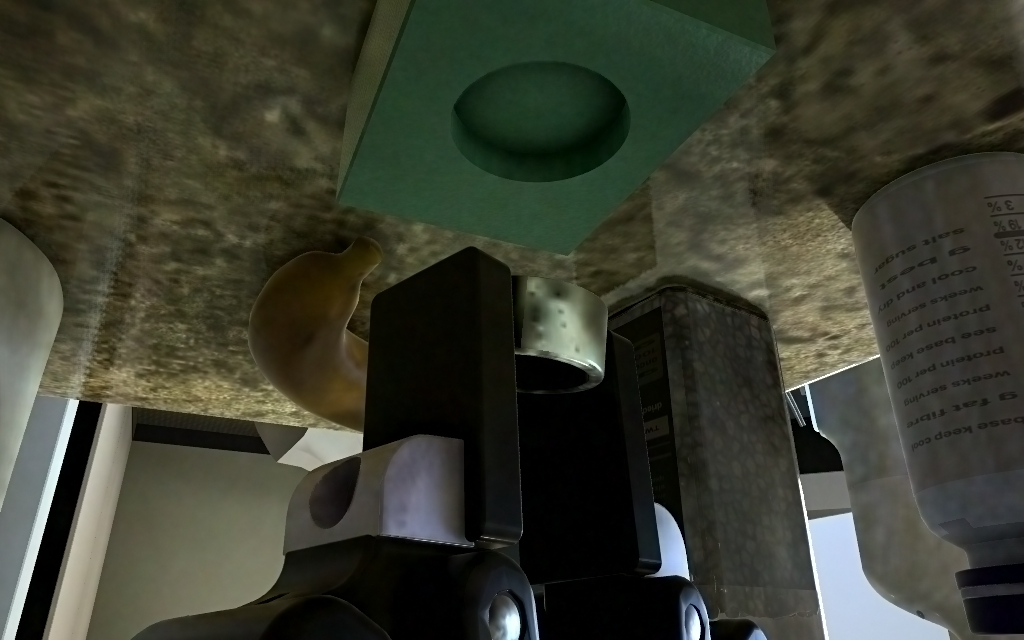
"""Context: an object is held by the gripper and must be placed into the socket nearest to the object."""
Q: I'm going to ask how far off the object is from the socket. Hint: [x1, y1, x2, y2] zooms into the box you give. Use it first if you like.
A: [320, 0, 800, 480]
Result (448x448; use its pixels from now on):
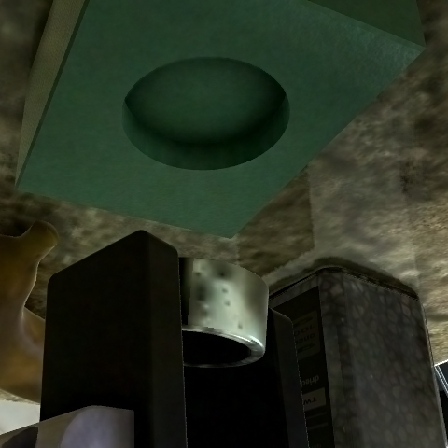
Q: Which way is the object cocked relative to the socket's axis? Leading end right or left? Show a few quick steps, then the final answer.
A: Leading end at x=195, y=285
10 mm back along its center line: x=190, y=343
If it were straight, that would be at x=196, y=341
The difference has a component of 6.8 px left
At about 6.3 px/mm, that's 6.8 / 6.3 = 1.1 mm
Its back end leans asin(1.1 / 10) = 6° that way, so its leading end points right
Answer: Right
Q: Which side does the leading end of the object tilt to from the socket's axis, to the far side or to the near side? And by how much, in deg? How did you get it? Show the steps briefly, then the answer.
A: If it were straight, the object would be seen about 64° from end-on
It's seen about 69° from end-on
Its back end leans 69 - 64 = 5° to the far side, so its leading end points to the near side
Answer: Near side, 5°
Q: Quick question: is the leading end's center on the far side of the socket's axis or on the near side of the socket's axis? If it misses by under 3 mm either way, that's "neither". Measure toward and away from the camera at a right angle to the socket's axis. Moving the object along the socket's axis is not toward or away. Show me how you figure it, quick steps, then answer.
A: Leading end at x=195, y=285, socket at x=205, y=120
Gap along the axis ≈ 30.5 mm
Pushed straight in, it lands at x=193, y=136
Its miss has a component of 16.1 px to the far side
Scale that way ≈ 3.62 px/mm
Offset = 16.1 / 3.62 = 4.4 mm
Answer: Far side
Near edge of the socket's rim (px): x=204, y=56
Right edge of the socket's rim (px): x=289, y=117
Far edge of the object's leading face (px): x=197, y=308
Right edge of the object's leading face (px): x=268, y=291
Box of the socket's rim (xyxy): [121, 56, 290, 170]
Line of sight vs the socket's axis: 50°
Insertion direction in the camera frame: [0.00, -0.91, 0.42]
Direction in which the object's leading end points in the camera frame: [0.10, -0.94, 0.33]
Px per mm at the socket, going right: 5.6
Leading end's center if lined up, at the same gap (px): x=208, y=272
